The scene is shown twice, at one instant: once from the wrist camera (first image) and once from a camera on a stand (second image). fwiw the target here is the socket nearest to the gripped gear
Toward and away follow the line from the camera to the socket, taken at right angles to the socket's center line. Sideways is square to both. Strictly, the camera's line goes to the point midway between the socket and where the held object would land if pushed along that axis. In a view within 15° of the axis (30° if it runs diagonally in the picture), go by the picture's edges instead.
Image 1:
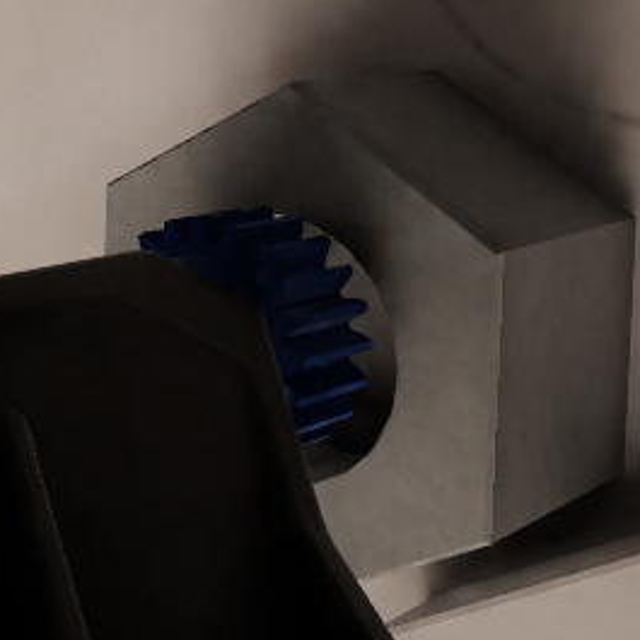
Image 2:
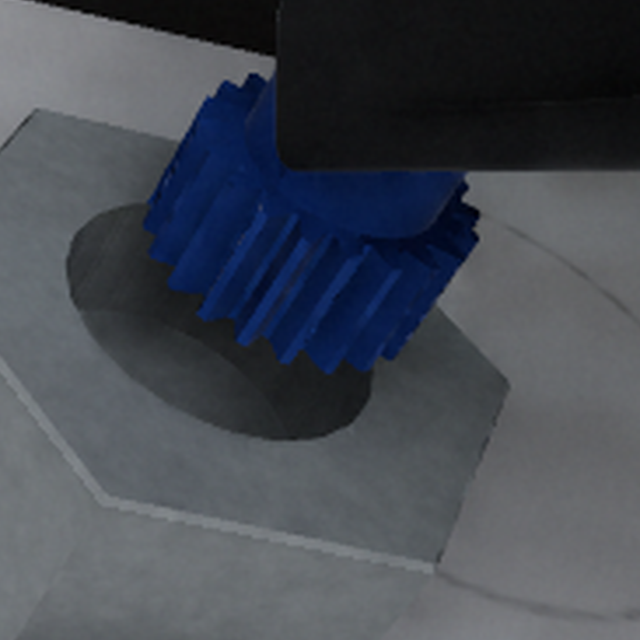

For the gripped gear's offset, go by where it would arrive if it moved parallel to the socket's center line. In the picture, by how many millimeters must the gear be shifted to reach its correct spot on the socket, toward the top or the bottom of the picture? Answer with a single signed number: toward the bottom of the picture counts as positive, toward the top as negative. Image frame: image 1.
+2.1 mm
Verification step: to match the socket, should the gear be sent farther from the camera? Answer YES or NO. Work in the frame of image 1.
YES
